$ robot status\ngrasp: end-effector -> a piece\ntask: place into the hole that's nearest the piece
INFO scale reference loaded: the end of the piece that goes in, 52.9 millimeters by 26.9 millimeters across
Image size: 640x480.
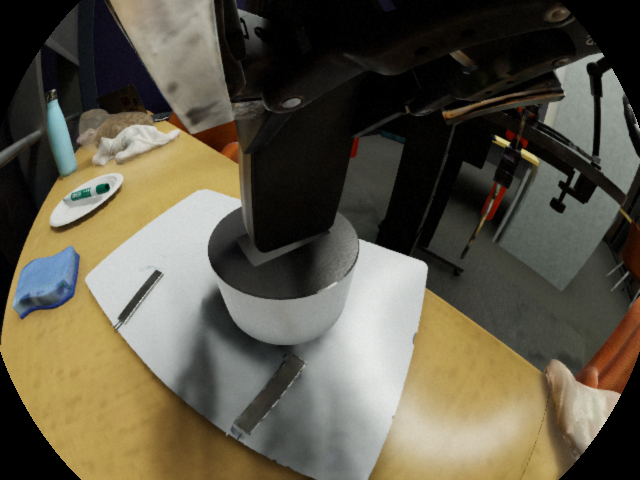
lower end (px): (288,228)
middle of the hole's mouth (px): (283,235)
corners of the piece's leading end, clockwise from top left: (245,226), (308,208), (329,231), (262,255)
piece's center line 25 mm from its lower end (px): (290,195)
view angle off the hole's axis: 50°
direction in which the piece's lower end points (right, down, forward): [-0.14, 0.71, 0.69]
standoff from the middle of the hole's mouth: 2.0 mm
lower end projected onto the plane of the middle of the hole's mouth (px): (288,231)
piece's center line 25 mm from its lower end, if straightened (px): (287,194)
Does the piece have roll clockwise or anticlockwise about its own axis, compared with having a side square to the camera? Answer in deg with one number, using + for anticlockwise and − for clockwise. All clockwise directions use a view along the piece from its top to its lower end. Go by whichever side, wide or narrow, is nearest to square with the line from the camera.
31
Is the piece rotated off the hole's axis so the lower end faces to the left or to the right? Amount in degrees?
3° left
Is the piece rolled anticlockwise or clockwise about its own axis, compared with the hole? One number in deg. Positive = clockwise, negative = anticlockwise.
4
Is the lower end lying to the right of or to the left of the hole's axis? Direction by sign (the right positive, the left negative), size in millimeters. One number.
3.2
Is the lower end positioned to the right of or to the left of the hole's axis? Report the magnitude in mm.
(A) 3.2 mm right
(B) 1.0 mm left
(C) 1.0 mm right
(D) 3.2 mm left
A
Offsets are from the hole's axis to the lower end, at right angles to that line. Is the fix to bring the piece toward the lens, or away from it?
Toward the lens, 3.6 mm.
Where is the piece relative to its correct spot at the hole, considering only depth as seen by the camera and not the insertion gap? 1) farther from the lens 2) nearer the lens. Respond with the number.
1
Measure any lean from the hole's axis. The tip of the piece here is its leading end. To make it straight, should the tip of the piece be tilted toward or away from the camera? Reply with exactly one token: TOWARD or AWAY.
TOWARD
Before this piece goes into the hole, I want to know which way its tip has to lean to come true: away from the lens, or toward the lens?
Toward the lens
